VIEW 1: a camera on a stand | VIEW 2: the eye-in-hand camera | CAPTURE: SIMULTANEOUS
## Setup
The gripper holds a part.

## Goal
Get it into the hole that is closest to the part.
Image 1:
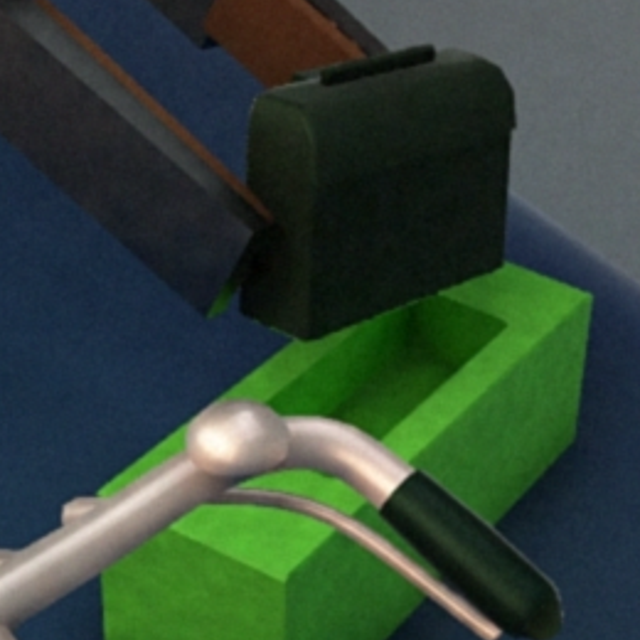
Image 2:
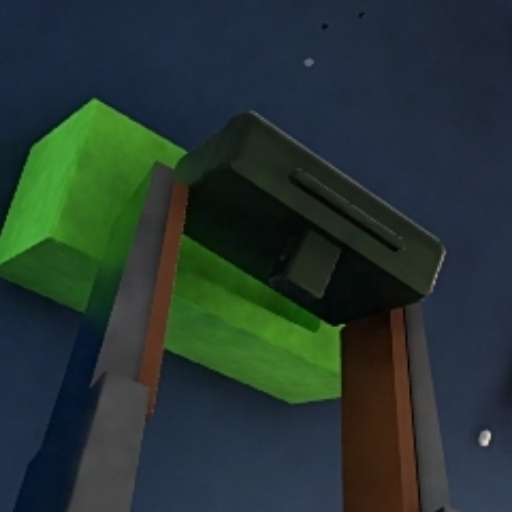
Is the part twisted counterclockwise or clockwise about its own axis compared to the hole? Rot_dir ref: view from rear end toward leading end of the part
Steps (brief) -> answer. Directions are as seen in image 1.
Across its leading end, its midline runs from (342, 276) to (413, 306)
Matched to the hole, that would run from (338, 278) to (418, 303)
So it's rolled about 9° clockwise
Answer: Clockwise
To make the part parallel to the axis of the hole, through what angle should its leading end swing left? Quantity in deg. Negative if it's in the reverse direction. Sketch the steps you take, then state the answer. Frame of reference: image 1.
Leading end at (377, 291)
30 mm back along its center line: (392, 88)
If it were straight, that would be at (387, 103)
The difference has a component of 4.2 px right
At about 7.5 px/mm, that's 4.2 / 7.5 = 0.6 mm
Its rear end leans asin(0.6 / 30) = 1° that way, so its leading end points left
Answer: -1
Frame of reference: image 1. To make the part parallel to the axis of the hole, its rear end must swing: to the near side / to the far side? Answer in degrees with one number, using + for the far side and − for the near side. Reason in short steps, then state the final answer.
If it were straight, the part would be seen about 56° from end-on
It's seen about 67° from end-on
Its rear end leans 67 - 56 = 11° to the far side, so its leading end points to the near side
Answer: -11
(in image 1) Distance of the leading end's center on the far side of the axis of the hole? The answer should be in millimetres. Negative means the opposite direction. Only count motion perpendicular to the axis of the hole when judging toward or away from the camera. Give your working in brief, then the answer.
Image 1: leading end at (377, 291), hole at (377, 375)
Image 2: leading end at (259, 244), hole at (240, 252)
Let g be the gap along the axis, d the offset away from image 1's camera, and s the offset to the right in image 1
s ≈ -0.5 mm
In image 1 it looks 11.9 mm out along the axis: 0.81 g + 0.59 d = 11.9
In image 2 it looks 3.9 mm out along the axis: 0.62 g - 0.77 d + 0.13 s = 3.9
Solving: g = 11.6 mm, d = 4.2 mm
Answer: 4.2
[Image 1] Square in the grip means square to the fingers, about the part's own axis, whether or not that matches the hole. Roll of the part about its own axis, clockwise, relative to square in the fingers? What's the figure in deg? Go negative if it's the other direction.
7
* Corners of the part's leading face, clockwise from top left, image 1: (234, 315), (438, 242), (507, 269), (307, 347)
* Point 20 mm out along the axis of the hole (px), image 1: (383, 258)
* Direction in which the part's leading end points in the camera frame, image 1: [-0.12, 0.91, 0.40]
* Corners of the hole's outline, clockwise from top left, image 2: (155, 162), (332, 260), (318, 335), (131, 243)
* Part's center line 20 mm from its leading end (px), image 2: (312, 218)
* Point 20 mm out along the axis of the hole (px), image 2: (304, 228)
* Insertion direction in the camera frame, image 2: [-0.60, 0.19, 0.77]
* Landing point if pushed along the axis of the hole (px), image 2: (224, 258)
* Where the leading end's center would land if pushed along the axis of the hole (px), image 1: (374, 357)
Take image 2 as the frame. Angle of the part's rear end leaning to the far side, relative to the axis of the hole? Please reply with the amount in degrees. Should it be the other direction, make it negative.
-10
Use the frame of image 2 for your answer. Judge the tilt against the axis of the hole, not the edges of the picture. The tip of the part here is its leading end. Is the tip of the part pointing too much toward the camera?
No
